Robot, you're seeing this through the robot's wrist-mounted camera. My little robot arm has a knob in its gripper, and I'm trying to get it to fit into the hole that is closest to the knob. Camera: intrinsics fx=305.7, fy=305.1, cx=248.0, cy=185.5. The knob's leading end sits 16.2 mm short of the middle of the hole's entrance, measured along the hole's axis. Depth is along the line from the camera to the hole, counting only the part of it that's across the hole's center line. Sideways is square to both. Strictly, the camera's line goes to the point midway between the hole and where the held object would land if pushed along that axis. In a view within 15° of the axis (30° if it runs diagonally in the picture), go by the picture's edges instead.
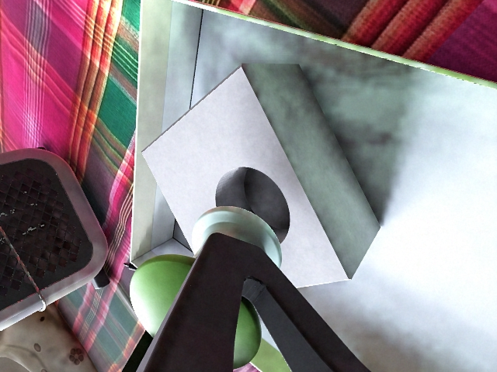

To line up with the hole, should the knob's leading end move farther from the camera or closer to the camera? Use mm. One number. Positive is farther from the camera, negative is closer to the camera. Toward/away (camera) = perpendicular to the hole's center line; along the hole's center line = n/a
0.4
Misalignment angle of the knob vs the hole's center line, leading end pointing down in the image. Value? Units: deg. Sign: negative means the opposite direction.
-13
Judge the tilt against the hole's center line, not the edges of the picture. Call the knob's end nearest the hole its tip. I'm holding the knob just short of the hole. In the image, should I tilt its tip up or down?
Down
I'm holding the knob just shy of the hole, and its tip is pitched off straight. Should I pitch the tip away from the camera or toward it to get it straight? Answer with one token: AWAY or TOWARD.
TOWARD
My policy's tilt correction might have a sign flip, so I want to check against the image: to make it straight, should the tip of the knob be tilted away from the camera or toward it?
The tip should be tilted toward the camera.
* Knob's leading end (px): (236, 247)
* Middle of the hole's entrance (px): (249, 210)
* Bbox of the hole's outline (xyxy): [215, 167, 290, 250]
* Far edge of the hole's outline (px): (225, 228)
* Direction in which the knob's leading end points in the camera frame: [0.34, -0.40, 0.85]
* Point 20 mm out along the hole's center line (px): (214, 232)
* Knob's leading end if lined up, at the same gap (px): (222, 227)
